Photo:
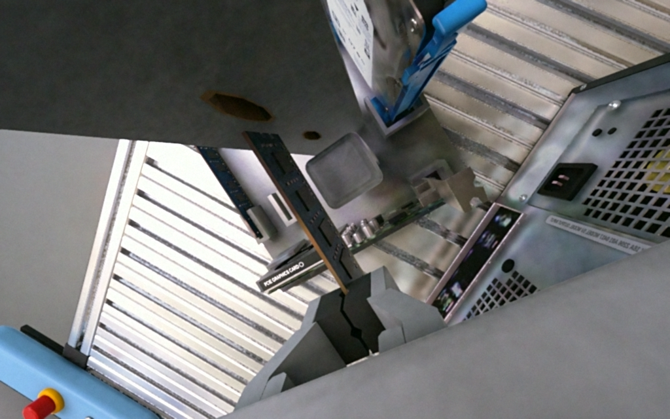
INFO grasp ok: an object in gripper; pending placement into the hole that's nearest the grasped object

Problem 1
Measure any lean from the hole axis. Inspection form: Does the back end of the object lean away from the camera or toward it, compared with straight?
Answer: The back end leans 5.0° away from the camera.

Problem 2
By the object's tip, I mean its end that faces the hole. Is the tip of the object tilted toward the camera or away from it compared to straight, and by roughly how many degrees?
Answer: Toward the camera, 5.0°

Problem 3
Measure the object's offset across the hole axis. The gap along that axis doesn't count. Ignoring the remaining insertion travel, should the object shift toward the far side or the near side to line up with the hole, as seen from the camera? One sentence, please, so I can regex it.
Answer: It should shift toward the near side.

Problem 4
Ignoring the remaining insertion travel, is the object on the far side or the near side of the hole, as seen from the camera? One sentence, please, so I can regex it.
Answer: It is on the far side.
